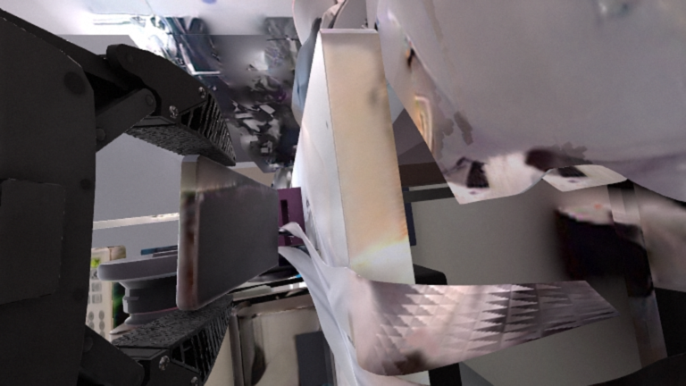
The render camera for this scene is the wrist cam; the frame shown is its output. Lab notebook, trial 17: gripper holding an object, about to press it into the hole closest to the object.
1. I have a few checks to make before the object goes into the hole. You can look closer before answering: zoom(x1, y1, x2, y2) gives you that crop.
zoom(140, 50, 410, 320)
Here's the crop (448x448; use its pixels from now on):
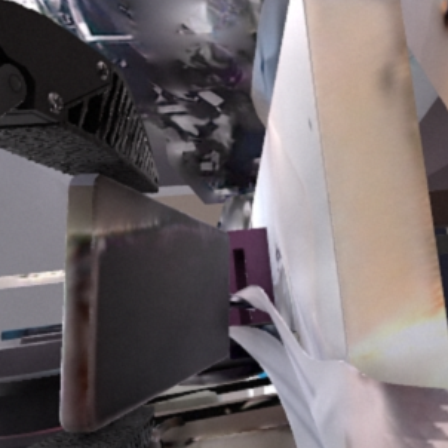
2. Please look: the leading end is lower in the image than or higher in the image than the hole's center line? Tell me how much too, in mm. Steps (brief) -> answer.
Leading end at [222, 294], hole at [242, 287]
Gap along the axis ≈ 192.6 mm
Pushed straight in, it lands at [227, 293]
Its miss has a component of 6.7 px down in the image
Scale that way ≈ 1.02 px/mm
Offset = 6.7 / 1.02 = 6.6 mm
So: lower, 6.6 mm
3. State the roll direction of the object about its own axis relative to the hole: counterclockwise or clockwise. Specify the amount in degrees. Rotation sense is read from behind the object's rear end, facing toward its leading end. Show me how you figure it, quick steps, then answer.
Across its leading end, its midline runs from [222, 353] to [223, 236]
Matched to the hole, that would run from [228, 353] to [217, 236]
So it's rolled about 6° clockwise
So: clockwise, 6 deg
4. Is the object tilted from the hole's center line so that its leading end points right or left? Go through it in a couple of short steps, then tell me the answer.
Leading end at [222, 294]
50 mm back along its center line: [199, 295]
If it were straight, that would be at [220, 294]
The difference has a component of 21.5 px left
At about 1.98 px/mm, that's 21.5 / 1.98 = 10.9 mm
Its rear end leans asin(10.9 / 50) = 13° that way, so its leading end points right
So: right
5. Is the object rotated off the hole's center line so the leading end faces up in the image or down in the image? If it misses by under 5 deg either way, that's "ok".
ok
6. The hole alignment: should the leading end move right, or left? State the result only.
right
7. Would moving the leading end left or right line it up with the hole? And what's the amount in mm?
right, 14.1 mm
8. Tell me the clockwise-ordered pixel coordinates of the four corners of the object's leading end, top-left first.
[215, 236], [230, 235], [229, 353], [215, 353]
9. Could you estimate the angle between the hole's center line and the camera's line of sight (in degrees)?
1 deg
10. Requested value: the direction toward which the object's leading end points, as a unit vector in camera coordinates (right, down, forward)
[0.03, 0.10, 0.99]
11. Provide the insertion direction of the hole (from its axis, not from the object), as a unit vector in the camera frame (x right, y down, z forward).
[-0.19, 0.11, 0.98]
